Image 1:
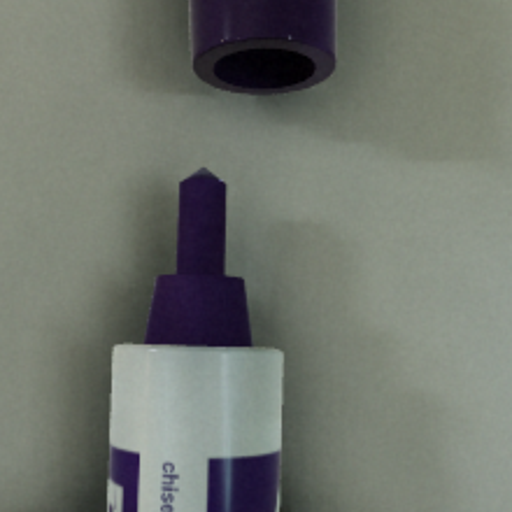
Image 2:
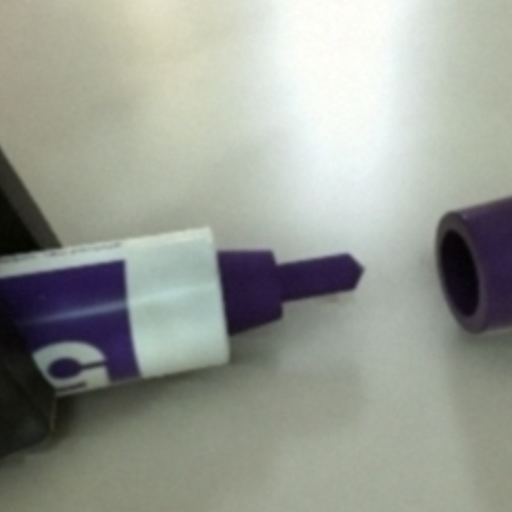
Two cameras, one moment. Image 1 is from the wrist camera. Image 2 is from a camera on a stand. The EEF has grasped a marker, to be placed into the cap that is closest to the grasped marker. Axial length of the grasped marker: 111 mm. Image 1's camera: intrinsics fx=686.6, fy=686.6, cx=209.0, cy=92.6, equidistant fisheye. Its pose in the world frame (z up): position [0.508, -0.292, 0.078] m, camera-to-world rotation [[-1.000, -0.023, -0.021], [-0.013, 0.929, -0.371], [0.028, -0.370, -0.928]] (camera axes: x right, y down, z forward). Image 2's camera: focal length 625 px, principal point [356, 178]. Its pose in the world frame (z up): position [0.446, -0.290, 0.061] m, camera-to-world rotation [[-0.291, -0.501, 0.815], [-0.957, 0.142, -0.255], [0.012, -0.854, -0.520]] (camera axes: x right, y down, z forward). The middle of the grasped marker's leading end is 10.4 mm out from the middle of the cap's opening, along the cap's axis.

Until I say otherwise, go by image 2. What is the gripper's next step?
Move the marker 2.9 mm down in the image and 6.1 mm towards the camera. Then slide it straight in.
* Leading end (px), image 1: [203, 166]
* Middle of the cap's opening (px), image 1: [264, 69]
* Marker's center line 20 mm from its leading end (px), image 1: [197, 357]
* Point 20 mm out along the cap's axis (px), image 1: [266, 254]
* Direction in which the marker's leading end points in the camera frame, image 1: [0.03, -0.92, 0.38]
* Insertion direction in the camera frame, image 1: [0.01, -0.93, 0.36]
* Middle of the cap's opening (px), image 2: [458, 273]
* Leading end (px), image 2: [365, 268]
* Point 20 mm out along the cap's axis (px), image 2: [305, 304]
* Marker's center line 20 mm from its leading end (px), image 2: [212, 294]
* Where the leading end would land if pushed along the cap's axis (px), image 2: [437, 254]
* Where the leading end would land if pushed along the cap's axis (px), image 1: [205, 75]
